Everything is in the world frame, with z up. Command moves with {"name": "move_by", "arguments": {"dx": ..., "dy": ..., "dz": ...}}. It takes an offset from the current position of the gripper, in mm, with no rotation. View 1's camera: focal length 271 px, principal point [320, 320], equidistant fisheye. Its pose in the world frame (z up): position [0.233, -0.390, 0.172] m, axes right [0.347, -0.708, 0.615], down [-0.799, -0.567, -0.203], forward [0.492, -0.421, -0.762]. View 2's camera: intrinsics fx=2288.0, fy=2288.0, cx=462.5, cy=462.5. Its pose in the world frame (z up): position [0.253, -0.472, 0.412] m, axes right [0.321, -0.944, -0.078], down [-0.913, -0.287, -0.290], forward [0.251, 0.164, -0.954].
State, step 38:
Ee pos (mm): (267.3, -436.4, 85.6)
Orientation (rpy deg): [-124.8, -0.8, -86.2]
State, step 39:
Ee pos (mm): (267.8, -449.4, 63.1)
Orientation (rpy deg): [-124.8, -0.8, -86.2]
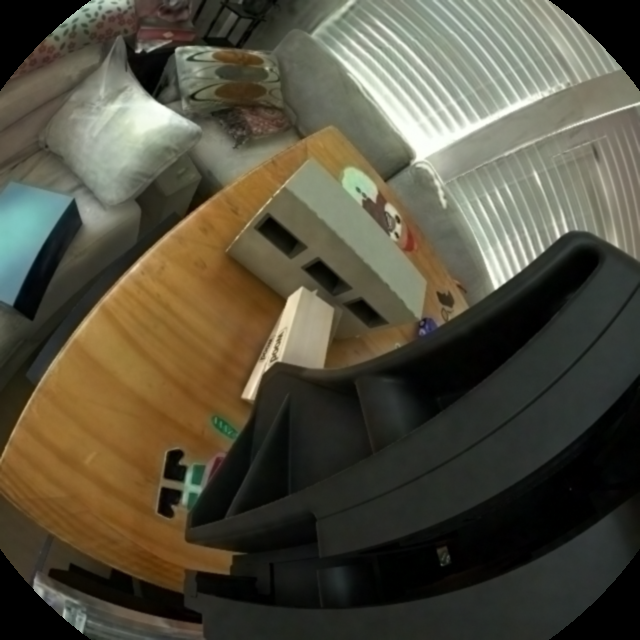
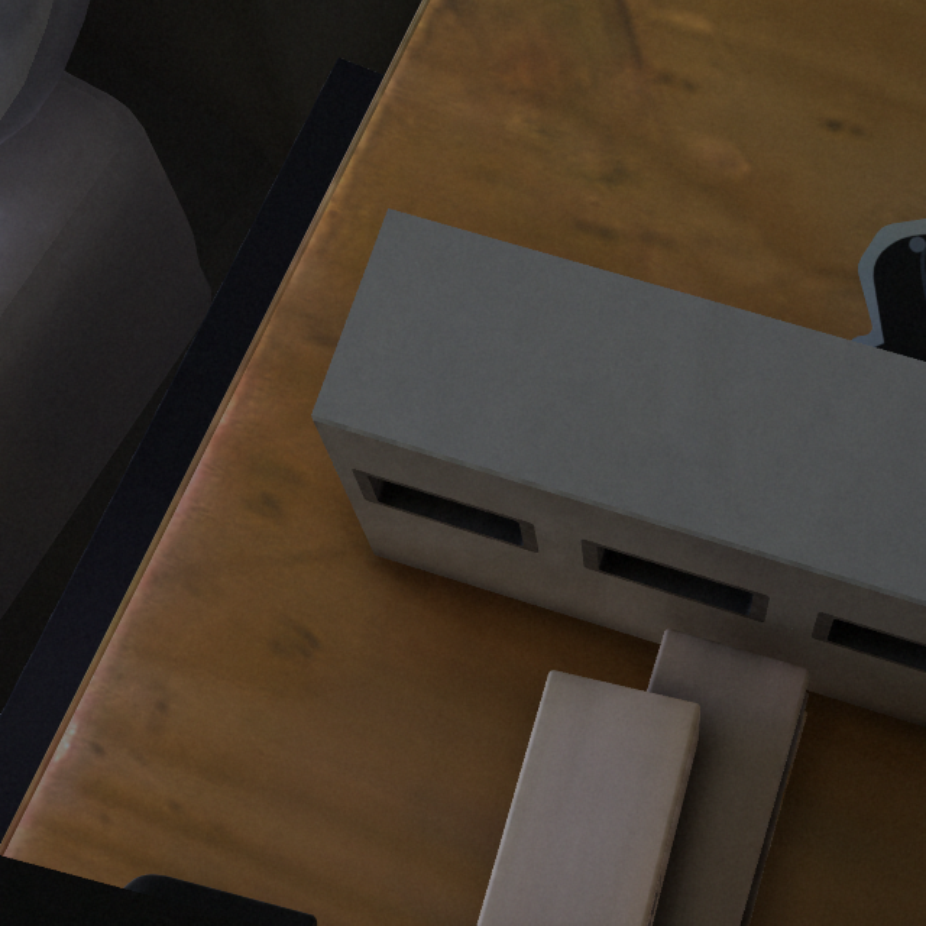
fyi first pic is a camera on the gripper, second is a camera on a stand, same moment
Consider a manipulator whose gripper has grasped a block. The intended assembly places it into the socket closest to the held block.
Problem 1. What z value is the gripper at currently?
63.1
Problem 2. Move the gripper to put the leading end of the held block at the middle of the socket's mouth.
{"name": "move_by", "arguments": {"dx": 21.2, "dy": -1.6, "dz": 1.0}}
